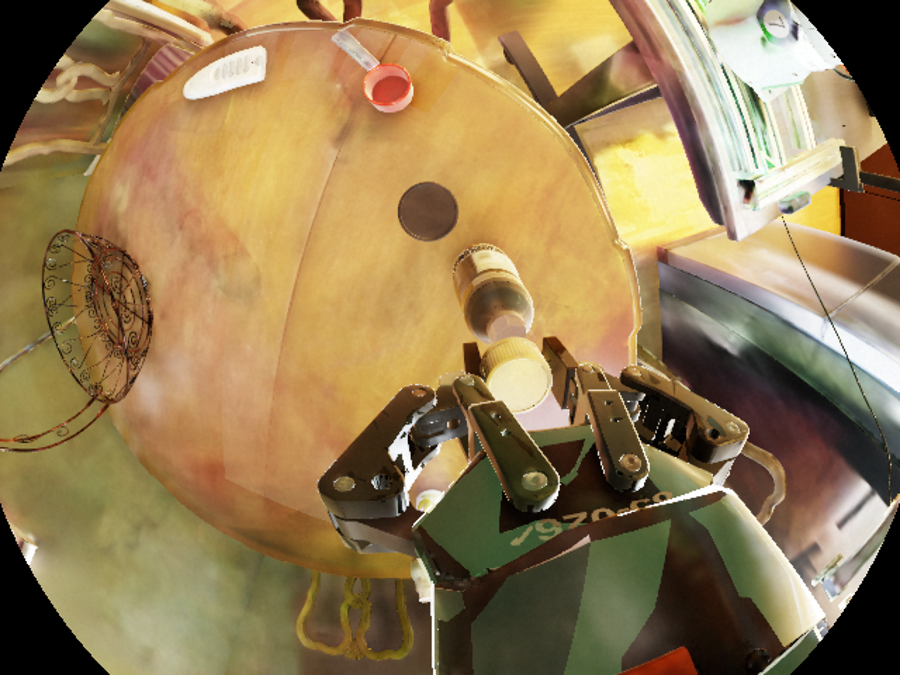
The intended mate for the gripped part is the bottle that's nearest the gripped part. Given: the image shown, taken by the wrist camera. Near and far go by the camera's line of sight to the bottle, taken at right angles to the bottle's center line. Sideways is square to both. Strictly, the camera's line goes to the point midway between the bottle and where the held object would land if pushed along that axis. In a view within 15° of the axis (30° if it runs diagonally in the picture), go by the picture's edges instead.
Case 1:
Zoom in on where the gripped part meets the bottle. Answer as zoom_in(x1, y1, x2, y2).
zoom_in(410, 270, 560, 420)
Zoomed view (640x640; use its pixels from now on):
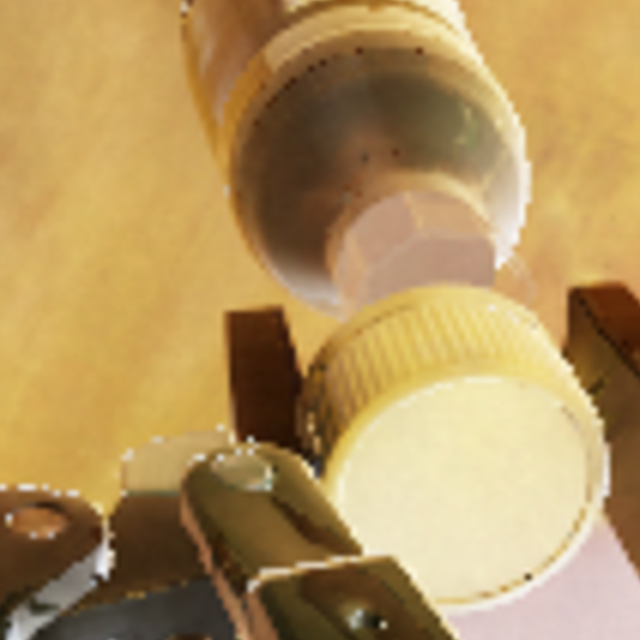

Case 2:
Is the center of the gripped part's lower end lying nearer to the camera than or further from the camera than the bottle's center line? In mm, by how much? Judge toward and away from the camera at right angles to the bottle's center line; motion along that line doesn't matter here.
8 mm nearer

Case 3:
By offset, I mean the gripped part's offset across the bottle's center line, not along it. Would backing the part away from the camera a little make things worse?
No

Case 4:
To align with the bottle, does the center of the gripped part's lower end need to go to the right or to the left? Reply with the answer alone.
right
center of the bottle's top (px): [443, 312]
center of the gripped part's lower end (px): [432, 412]
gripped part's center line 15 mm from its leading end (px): [458, 477]
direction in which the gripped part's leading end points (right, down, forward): [-0.03, -0.39, 0.92]
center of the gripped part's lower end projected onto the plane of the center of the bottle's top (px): [384, 284]
